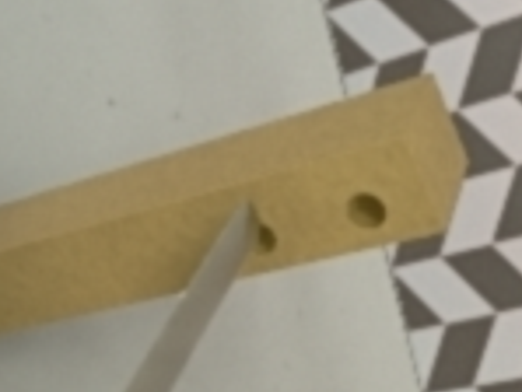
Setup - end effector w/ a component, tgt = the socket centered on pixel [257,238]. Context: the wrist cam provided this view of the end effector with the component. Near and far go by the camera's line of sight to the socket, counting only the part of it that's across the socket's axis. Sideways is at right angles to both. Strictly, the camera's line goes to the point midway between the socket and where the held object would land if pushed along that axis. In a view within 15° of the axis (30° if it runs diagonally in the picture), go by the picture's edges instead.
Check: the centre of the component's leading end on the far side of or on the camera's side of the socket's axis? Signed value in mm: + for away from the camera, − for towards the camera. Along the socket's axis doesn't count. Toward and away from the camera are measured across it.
-6.1
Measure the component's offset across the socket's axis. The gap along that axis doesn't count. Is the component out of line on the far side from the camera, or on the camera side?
On the camera side, 6.1 mm.
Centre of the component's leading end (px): (254, 211)
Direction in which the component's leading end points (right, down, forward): [0.31, -0.59, 0.75]
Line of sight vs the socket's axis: 38°
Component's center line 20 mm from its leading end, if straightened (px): (207, 291)
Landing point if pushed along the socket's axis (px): (260, 201)
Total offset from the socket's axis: 6.6 mm
